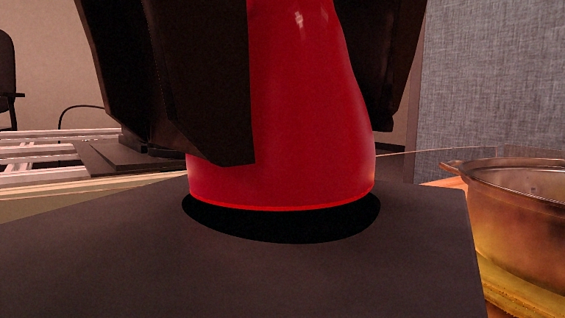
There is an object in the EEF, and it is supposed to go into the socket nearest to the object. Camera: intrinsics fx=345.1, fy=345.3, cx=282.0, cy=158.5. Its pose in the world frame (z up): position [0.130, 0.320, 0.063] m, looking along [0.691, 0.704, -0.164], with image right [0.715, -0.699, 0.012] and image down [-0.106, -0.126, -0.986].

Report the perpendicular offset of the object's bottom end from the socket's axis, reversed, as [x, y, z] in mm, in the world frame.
[-2.2, -2.2, 0.0]

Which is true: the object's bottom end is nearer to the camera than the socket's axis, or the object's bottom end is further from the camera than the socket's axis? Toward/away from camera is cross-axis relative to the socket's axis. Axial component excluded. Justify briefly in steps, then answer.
Bottom at (284, 185), socket at (283, 201)
Gap along the axis ≈ 2.7 mm
Pushed straight in, it lands at (284, 197)
Its miss has a component of 4.0 px further from the camera
Scale that way ≈ 1.3 px/mm
Offset = 4.0 / 1.3 = 3.1 mm
Answer: Further

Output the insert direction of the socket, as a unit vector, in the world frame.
[0.00, 0.00, -1.00]

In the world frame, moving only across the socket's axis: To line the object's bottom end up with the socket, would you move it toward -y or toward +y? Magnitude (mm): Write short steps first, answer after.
Move to the right ≈ 0.0 mm, along [0.71, -0.71, 0.00]
Move further from the camera ≈ -3.1 mm, along [0.71, 0.71, 0.00]
y: 0.0 × -0.71 + -3.1 × 0.71 = -2.2 mm
Answer: -y, 2.2 mm

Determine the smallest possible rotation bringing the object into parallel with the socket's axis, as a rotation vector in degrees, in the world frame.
[4, 0, 0]

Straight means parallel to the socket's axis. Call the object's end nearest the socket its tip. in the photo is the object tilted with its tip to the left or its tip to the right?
right

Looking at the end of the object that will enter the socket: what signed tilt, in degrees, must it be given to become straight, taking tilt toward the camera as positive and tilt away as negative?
-3°

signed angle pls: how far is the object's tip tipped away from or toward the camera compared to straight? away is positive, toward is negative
-3°

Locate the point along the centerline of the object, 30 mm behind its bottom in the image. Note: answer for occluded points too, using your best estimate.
(278, 43)

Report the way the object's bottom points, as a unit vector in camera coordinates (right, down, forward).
[0.04, 0.99, 0.11]

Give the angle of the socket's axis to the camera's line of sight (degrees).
74 degrees
